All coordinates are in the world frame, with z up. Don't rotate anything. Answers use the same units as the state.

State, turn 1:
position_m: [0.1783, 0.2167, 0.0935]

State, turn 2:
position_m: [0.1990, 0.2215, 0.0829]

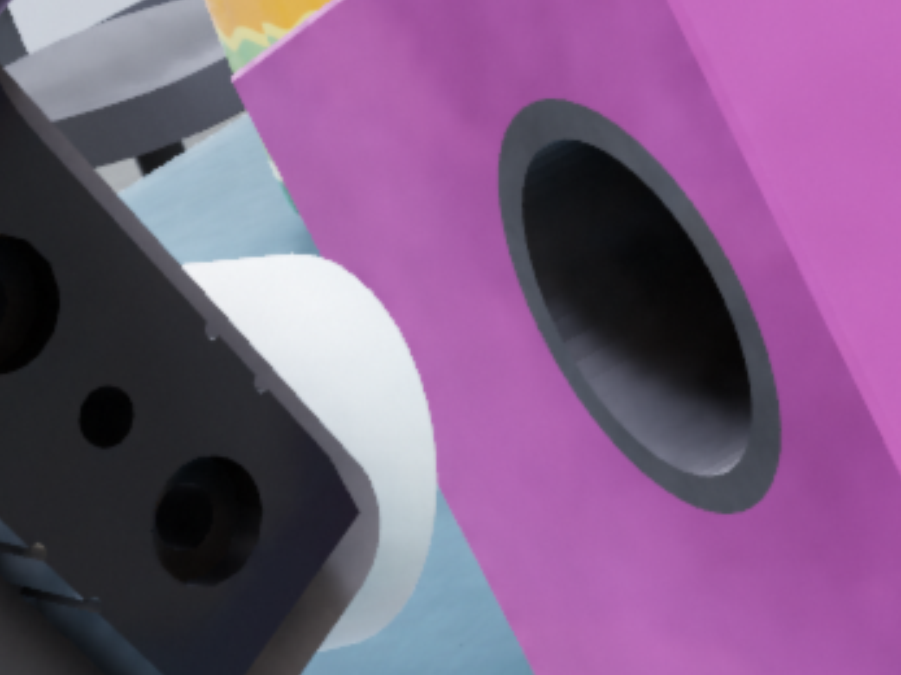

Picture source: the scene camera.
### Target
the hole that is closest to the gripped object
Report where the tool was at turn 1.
[0.1783, 0.2167, 0.0935]
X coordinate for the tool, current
0.1990 m
